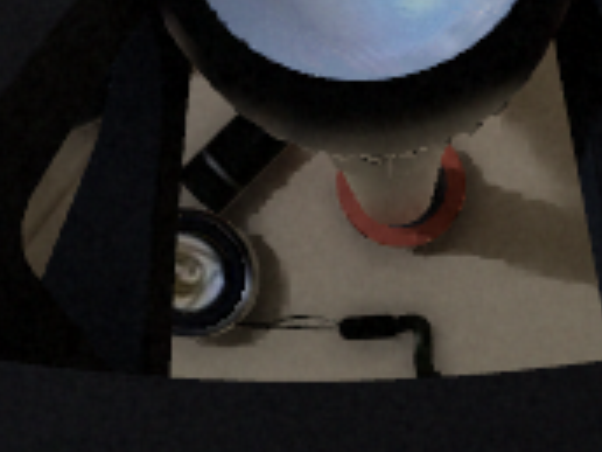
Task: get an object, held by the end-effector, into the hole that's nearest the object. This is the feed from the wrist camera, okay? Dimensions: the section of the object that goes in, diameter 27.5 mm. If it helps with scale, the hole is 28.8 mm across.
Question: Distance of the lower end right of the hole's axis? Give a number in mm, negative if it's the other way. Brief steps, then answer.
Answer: Lower end at (394, 188), hole at (401, 183)
Gap along the axis ≈ 2.9 mm
Pushed straight in, it lands at (394, 189)
Its miss has a component of 6.7 px left
Scale that way ≈ 2.77 px/mm
Offset = 6.7 / 2.77 = 2.4 mm
So: -2.4
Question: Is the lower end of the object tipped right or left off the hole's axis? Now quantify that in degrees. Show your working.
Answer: Lower end at (394, 188)
50 mm back along its center line: (392, 170)
If it were straight, that would be at (395, 173)
The difference has a component of 3.6 px left
At about 3.29 px/mm, that's 3.6 / 3.29 = 1.1 mm
Its top leans asin(1.1 / 50) = 1° that way, so its lower end points right
So: Right, 1 deg
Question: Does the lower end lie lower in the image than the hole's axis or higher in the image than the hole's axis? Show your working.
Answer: Lower end at (394, 188), hole at (401, 183)
Gap along the axis ≈ 2.9 mm
Pushed straight in, it lands at (394, 189)
Its miss has a component of 5.8 px down in the image
Scale that way ≈ 2.67 px/mm
Offset = 5.8 / 2.67 = 2.2 mm
So: Lower
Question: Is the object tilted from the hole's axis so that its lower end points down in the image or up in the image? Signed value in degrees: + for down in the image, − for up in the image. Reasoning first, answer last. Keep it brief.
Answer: Lower end at (394, 188)
50 mm back along its center line: (392, 170)
If it were straight, that would be at (395, 173)
The difference has a component of 2.9 px up in the image
At about 3.17 px/mm, that's 2.9 / 3.17 = 0.9 mm
Its top leans asin(0.9 / 50) = 1° that way, so its lower end points down in the image
So: 1
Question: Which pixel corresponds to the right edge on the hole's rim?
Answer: (441, 184)
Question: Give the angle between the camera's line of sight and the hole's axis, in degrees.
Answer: 6 deg
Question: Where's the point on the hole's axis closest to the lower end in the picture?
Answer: (401, 183)
